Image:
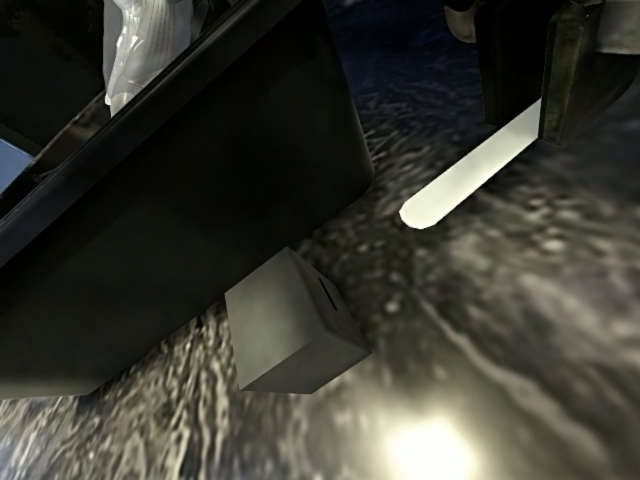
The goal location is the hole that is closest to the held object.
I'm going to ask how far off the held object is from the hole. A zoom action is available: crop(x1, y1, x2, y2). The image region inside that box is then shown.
crop(230, 100, 550, 420)
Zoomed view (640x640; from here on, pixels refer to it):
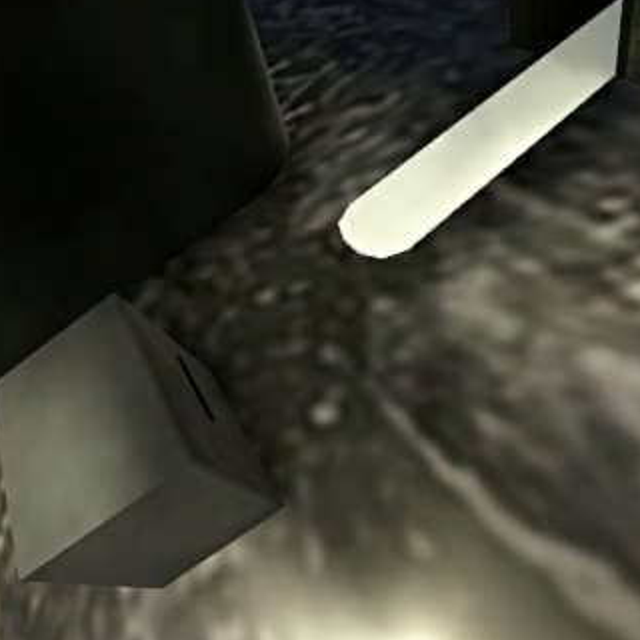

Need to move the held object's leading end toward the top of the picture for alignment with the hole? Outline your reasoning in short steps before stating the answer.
Leading end at (352, 247), hole at (194, 386)
Gap along the axis ≈ 33.0 mm
Pushed straight in, it lands at (182, 369)
Its miss has a component of 20.1 px toward the top of the picture
Scale that way ≈ 6.28 px/mm
Offset = 20.1 / 6.28 = 3.2 mm
Answer: no

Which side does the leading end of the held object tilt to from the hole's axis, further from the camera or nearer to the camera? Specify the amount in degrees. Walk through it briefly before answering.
If it were straight, the held object would be seen about 101° from end-on
It's seen about 105° from end-on
Its back end leans 105 - 101 = 4° further from the camera, so its leading end points nearer to the camera
Answer: nearer, 4°

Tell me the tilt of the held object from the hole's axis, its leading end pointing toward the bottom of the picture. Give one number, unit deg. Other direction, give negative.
4
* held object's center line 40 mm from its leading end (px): (555, 77)
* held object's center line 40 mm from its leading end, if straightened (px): (581, 81)
